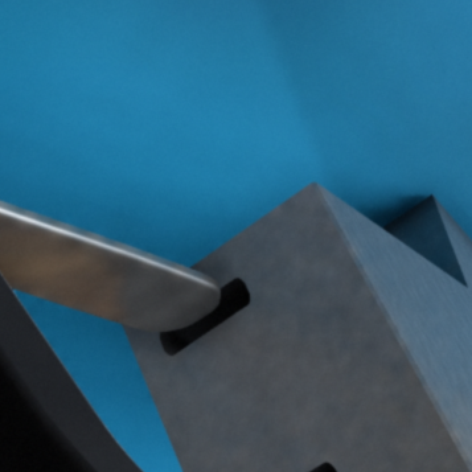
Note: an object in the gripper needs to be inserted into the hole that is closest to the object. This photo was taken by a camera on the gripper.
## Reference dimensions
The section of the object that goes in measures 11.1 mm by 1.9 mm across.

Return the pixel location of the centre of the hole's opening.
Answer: (204, 317)
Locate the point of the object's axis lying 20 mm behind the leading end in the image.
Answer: (105, 279)
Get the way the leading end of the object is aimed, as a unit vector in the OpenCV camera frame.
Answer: [0.62, 0.31, 0.72]
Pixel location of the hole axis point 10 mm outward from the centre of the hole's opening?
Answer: (160, 295)
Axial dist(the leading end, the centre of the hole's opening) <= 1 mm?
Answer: Yes
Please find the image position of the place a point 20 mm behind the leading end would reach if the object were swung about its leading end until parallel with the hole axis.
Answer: (112, 268)
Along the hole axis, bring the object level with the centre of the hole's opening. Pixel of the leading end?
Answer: (205, 313)
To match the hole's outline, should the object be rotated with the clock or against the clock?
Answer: against
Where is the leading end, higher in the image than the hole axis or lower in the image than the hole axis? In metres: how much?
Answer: 0.0004 m higher
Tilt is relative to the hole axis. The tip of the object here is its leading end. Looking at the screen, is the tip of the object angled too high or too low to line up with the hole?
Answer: Too high
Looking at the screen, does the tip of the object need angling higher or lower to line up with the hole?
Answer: Lower
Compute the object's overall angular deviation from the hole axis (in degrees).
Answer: 4
